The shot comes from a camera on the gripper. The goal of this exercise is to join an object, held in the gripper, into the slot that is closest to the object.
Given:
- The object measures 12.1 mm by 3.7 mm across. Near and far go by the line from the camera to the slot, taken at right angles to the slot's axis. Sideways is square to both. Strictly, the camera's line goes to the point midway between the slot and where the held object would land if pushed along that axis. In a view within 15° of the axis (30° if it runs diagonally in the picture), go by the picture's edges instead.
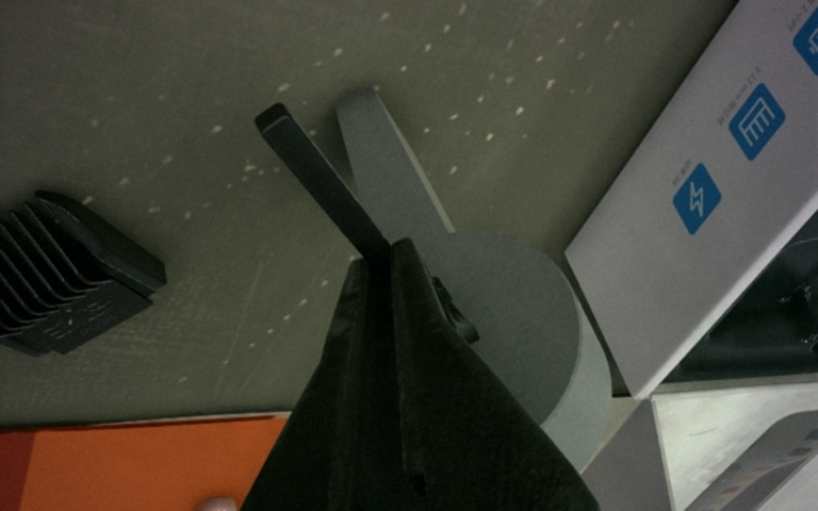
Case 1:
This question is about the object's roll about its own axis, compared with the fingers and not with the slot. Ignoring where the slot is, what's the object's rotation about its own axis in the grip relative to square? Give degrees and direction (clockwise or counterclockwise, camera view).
17° counterclockwise
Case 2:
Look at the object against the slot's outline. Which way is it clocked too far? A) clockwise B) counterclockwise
B
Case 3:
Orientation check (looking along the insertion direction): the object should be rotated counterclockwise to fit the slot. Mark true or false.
False
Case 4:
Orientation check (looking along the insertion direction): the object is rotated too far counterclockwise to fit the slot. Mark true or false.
True
